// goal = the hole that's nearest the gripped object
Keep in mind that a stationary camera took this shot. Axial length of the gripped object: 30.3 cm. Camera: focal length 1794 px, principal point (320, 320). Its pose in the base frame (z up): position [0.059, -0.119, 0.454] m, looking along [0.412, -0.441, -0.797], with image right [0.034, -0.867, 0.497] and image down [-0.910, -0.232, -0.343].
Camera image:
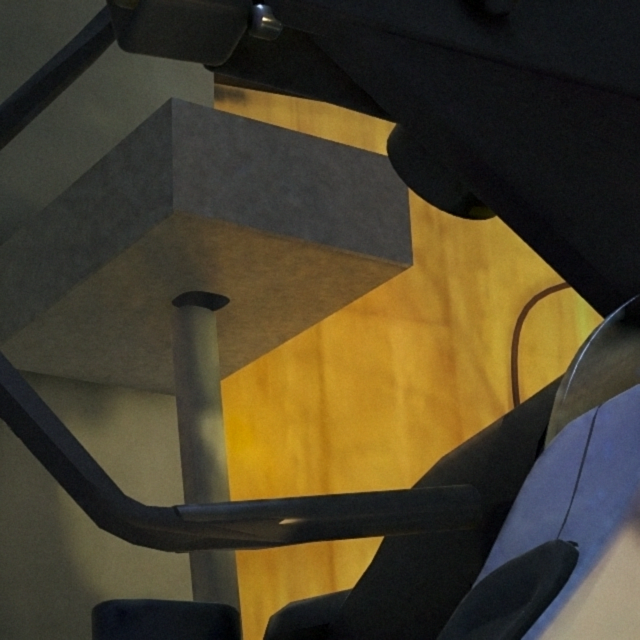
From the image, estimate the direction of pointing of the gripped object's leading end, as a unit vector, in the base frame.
[0.99, 0.08, -0.14]

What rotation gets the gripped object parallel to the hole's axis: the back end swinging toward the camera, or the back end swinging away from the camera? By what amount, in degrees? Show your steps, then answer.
If it were straight, the gripped object would be seen about 68° from end-on
It's seen about 60° from end-on
Its back end leans 68 - 60 = 8° toward the camera, so its leading end points away from the camera
So: Away, 8 degrees

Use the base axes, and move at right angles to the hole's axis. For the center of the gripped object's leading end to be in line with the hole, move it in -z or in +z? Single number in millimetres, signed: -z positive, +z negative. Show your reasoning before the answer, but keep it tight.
Move right ≈ 2.2 mm, along [0.08, -0.89, 0.45]
Move away from the camera ≈ -1.0 mm, along [0.04, -0.45, -0.89]
z: 2.2 × 0.45 + -1.0 × -0.89 = 1.9 mm
So: -1.9

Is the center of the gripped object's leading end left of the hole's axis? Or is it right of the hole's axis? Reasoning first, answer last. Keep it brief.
Leading end at (192, 313), hole at (200, 301)
Gap along the axis ≈ 2.7 mm
Pushed straight in, it lands at (192, 303)
Its miss has a component of 8.6 px left
Scale that way ≈ 4.01 px/mm
Offset = 8.6 / 4.01 = 2.1 mm
So: Left

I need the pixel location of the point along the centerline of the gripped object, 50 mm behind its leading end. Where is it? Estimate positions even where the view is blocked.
(206, 497)

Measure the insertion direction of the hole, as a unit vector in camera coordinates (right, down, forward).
[-0.04, -0.93, 0.37]

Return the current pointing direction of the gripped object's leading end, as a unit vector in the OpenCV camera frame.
[-0.10, -0.87, 0.48]

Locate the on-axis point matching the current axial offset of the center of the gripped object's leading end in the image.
(200, 311)

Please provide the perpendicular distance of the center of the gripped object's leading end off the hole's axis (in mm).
2.4 mm
